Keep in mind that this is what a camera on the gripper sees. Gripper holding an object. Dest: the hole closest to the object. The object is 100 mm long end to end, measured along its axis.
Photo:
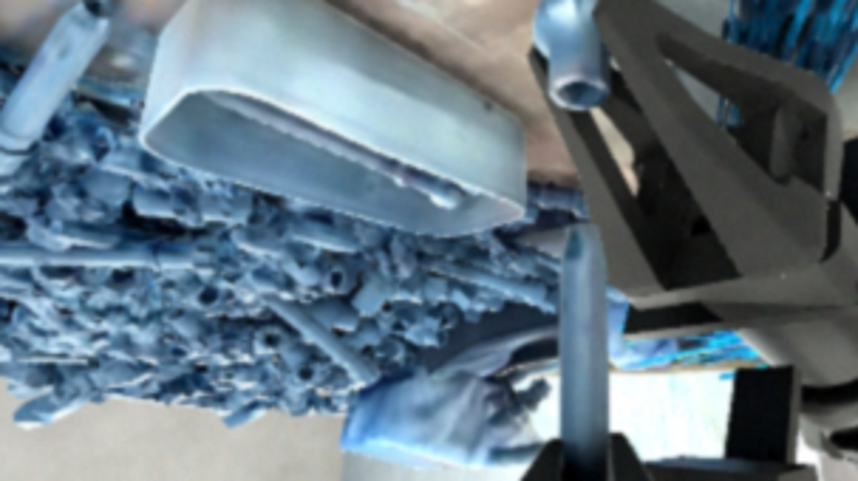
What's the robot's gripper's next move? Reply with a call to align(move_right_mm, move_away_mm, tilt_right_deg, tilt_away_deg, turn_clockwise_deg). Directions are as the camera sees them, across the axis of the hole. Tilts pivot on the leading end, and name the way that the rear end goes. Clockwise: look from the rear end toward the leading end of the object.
align(-0.4, 0.4, 0, -2, 0)

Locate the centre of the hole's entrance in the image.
[579, 94]

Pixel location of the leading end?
[582, 227]

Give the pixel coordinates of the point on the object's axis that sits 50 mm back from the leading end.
[585, 459]

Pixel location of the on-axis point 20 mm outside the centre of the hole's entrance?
[580, 170]

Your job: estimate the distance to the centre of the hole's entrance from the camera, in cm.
13.7 cm

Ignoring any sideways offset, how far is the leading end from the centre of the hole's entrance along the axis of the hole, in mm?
34 mm

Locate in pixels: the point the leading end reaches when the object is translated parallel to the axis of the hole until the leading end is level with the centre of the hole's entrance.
[581, 93]
